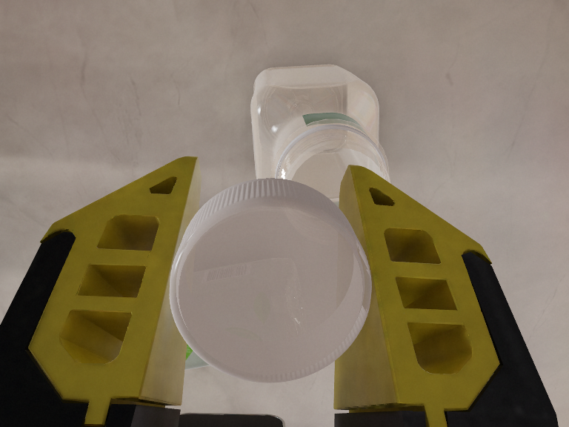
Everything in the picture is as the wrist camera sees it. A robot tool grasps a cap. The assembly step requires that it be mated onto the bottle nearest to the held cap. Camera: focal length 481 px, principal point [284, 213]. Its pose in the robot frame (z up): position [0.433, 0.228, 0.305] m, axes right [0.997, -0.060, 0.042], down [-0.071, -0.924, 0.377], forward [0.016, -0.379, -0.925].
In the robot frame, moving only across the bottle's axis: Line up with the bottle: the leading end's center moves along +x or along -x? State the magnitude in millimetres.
+x, 23 mm
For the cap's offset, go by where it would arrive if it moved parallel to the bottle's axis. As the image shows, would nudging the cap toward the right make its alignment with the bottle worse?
No
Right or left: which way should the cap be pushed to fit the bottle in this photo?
It should be pushed to the right.
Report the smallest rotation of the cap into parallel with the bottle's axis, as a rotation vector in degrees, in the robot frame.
[6, -1, 0]
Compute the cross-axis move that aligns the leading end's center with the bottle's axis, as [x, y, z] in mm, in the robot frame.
[22.5, -4.0, 0.0]
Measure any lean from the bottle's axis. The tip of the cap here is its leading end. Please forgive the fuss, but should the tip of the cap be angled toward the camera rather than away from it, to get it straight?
Yes
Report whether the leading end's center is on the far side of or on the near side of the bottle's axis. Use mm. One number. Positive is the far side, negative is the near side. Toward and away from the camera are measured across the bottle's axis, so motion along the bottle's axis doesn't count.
-8
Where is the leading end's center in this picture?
[269, 266]
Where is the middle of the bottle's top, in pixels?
[337, 196]
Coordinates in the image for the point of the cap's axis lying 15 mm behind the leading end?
[271, 296]
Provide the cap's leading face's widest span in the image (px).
180 px
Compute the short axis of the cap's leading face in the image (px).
167 px
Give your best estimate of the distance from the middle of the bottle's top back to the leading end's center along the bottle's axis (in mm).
52 mm
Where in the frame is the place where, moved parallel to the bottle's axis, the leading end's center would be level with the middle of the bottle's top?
[267, 189]
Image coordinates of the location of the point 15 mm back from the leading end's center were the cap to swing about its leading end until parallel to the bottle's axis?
[270, 303]
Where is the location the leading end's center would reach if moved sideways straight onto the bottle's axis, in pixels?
[369, 274]
